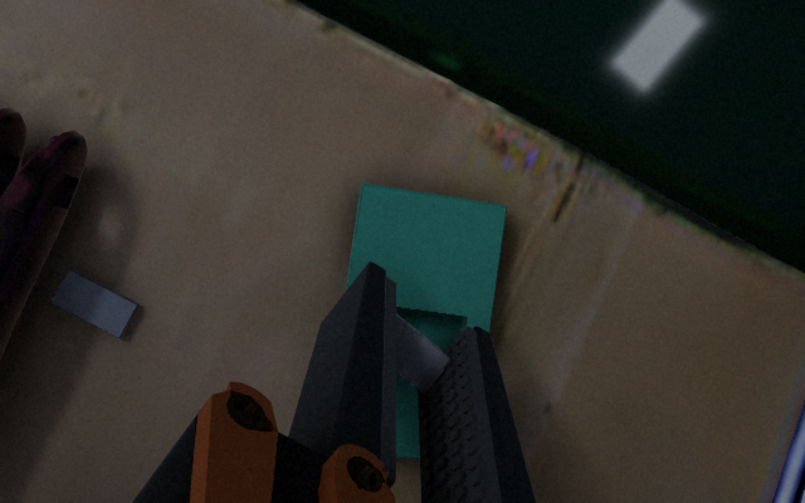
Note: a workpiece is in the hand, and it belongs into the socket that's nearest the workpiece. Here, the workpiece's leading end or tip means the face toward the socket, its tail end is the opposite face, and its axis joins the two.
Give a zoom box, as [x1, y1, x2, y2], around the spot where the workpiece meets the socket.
[240, 160, 530, 450]
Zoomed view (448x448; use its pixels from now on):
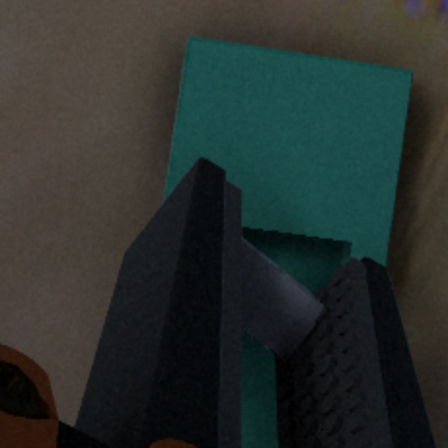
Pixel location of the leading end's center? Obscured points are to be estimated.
(238, 276)
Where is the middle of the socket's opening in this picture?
(288, 265)
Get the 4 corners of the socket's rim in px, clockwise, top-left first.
(232, 225), (352, 242), (343, 304), (223, 288)
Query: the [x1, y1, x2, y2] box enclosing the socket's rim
[223, 225, 352, 304]
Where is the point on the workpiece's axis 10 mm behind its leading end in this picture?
(254, 293)
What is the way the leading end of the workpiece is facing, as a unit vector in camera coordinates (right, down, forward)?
[-0.24, -0.15, 0.96]
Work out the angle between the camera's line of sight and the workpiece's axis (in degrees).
20 degrees
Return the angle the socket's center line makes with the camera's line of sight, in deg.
9 degrees
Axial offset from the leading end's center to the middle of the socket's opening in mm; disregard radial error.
Unclear from nearly end-on: roughly 17 to 39 mm. A look from the side would settle it.
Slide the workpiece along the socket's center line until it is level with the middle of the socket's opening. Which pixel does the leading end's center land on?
(227, 265)
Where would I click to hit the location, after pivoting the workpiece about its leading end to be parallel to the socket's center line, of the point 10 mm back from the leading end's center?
(245, 282)
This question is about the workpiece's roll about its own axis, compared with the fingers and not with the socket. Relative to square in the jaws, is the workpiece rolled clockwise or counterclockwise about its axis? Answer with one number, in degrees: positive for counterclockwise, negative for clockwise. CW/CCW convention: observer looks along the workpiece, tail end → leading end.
-7
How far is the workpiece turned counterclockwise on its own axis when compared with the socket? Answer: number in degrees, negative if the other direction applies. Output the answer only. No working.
-31
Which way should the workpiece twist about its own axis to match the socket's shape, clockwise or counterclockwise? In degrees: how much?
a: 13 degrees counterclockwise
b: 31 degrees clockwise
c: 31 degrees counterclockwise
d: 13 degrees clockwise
c
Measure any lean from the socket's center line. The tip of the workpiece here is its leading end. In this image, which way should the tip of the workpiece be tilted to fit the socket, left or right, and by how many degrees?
Right, 8 degrees
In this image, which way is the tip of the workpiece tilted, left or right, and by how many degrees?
Left, 8 degrees
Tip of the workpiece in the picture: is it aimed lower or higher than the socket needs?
higher
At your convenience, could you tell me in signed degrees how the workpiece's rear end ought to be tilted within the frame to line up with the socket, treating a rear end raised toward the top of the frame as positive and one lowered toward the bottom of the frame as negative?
+10°
